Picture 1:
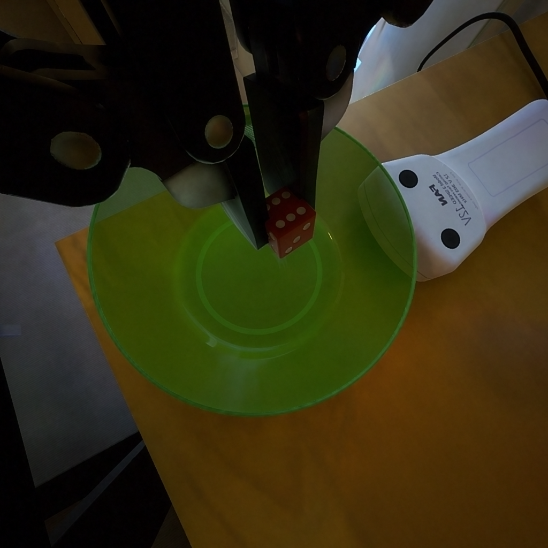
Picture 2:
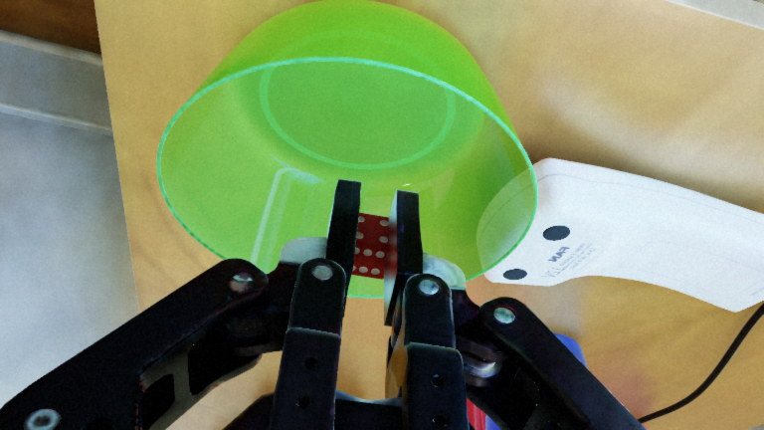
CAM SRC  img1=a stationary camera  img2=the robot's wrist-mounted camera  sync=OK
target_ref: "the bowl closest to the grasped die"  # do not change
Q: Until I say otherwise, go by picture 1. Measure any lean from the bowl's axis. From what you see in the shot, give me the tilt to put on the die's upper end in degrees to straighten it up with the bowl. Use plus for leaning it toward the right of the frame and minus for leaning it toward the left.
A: 10°
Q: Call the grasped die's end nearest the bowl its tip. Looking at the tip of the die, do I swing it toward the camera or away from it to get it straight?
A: Away
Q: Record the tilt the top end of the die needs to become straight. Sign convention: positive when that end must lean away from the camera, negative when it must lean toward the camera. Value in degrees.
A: -10°
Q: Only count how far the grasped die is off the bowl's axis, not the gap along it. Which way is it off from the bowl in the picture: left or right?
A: Right
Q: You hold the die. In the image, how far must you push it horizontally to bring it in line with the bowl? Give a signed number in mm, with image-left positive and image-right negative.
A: +9.5 mm
